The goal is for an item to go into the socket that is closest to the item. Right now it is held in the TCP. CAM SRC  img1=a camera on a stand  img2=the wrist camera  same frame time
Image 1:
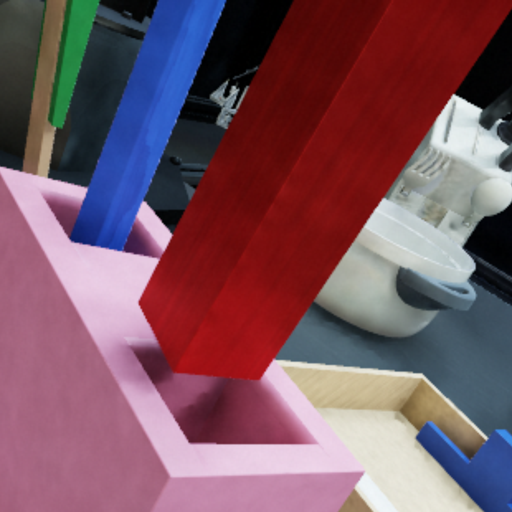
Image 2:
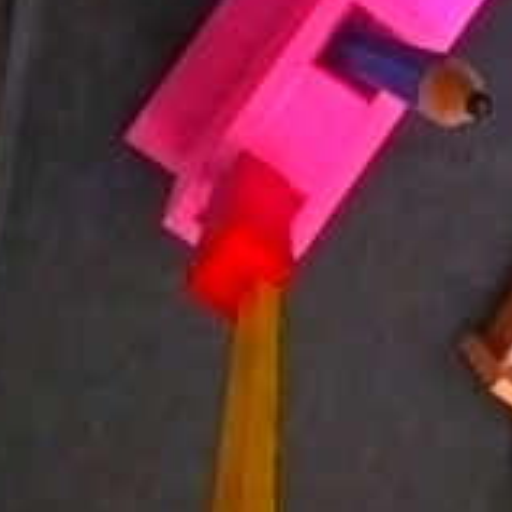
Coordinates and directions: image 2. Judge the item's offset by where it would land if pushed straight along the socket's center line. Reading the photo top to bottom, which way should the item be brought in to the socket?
Toward the bottom
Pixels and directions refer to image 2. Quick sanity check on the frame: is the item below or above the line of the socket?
Above
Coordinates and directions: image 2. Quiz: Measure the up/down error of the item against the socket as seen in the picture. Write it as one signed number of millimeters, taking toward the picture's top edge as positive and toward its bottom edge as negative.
+6 mm
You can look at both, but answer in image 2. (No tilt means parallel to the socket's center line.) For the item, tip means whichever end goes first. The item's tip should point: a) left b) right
a
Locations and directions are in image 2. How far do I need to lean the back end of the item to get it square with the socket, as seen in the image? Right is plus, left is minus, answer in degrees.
3°
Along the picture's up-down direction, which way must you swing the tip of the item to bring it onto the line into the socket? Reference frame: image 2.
Downward
